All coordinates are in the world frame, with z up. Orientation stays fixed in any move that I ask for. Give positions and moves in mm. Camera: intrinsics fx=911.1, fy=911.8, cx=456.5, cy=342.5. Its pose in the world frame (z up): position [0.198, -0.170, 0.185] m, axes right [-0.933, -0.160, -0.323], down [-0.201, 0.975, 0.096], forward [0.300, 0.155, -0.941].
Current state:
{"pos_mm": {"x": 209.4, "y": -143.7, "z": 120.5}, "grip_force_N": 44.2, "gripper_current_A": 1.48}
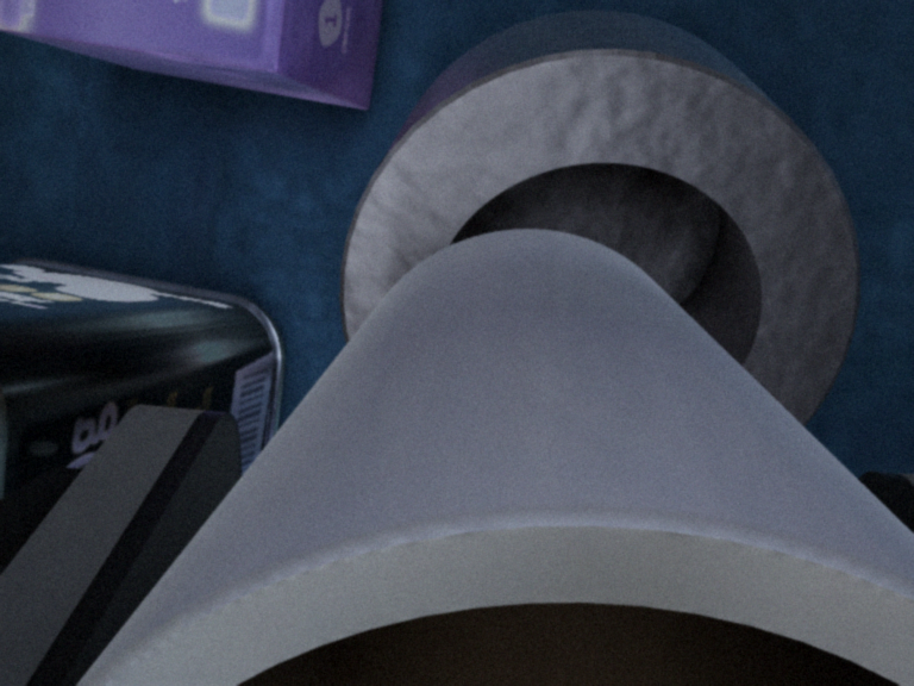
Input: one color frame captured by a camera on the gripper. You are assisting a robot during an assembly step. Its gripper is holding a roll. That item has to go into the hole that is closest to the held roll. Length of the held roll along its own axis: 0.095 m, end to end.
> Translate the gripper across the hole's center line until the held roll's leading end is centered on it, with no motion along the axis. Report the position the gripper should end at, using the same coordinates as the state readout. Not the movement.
{"x": 199.5, "y": -148.1, "z": 119.0}
